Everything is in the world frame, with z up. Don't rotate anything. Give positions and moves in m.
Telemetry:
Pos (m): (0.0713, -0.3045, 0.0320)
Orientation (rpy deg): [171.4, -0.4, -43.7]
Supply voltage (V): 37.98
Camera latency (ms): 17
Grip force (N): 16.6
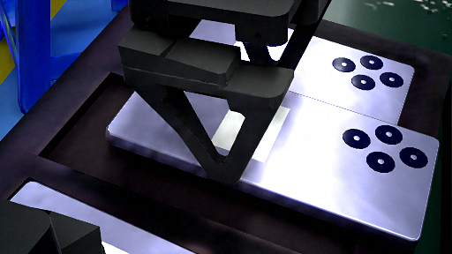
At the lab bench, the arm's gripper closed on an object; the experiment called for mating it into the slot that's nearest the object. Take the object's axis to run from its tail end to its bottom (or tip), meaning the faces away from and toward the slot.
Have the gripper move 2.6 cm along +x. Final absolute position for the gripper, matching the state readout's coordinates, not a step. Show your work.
Now at (0.0713, -0.3045, 0.0320)
Move by (0.0260, 0.0000, 0.0000)
x: 0.0713 + 0.0260 = 0.0973
y: -0.3045 + 0.0000 = -0.3045
z: 0.0320 + 0.0000 = 0.0320
Answer: (0.0973, -0.3045, 0.0320)
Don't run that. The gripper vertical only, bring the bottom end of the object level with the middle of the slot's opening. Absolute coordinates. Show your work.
Now at (0.0713, -0.3045, 0.0320)
Move by (0.0000, 0.0000, -0.0052)
x: 0.0713 + 0.0000 = 0.0713
y: -0.3045 + 0.0000 = -0.3045
z: 0.0320 - 0.0052 = 0.0268
Answer: (0.0713, -0.3045, 0.0268)
